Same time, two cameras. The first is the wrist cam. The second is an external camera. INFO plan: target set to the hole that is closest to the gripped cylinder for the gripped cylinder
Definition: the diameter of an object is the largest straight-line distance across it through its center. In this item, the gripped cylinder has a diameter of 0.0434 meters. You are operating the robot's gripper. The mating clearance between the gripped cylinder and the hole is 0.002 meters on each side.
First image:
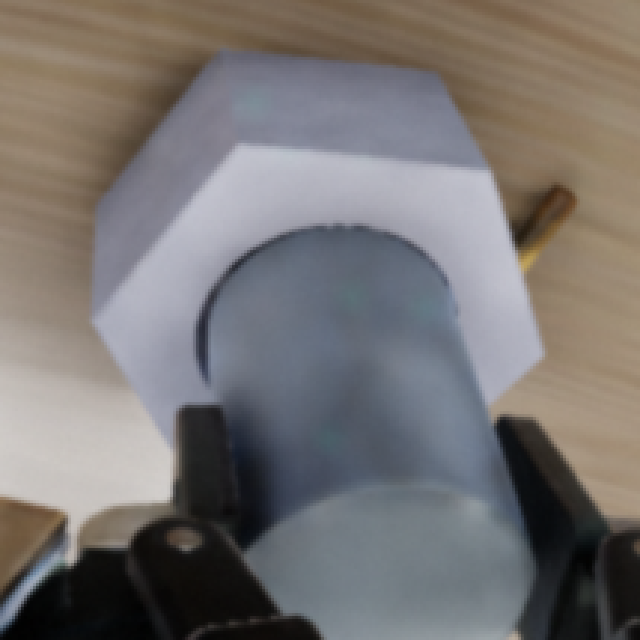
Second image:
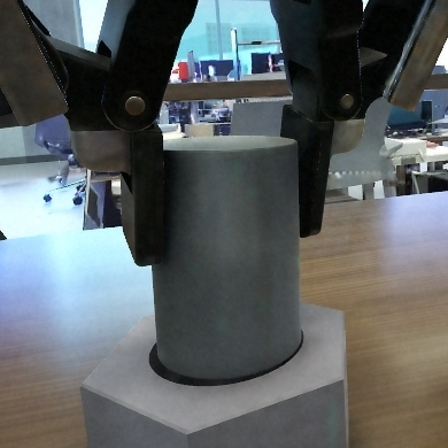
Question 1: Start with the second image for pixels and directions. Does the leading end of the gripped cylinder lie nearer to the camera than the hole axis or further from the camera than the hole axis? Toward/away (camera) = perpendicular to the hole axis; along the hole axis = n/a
nearer
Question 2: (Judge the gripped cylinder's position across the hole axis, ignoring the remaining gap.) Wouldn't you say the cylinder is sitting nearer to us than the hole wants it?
Yes
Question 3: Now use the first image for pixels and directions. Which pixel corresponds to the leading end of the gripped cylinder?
(331, 332)
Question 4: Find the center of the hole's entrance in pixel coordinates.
(328, 338)
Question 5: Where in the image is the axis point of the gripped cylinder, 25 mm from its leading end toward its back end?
(349, 425)
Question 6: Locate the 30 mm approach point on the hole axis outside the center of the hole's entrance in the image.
(353, 454)
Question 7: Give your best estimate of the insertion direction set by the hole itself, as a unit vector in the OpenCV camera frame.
[0.00, -0.69, 0.72]
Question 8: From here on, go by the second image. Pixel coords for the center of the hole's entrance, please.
(228, 342)
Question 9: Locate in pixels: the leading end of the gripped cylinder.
(231, 340)
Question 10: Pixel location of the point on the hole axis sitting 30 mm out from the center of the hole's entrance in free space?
(221, 251)
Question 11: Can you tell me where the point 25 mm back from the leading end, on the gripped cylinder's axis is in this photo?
(228, 263)
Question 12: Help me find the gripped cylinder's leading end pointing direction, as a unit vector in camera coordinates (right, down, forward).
[0.01, 0.99, 0.16]
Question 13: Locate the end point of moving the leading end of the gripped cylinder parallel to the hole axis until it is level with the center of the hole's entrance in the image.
(231, 345)
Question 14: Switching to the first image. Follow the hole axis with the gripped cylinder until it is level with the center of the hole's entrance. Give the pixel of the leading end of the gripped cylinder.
(330, 326)
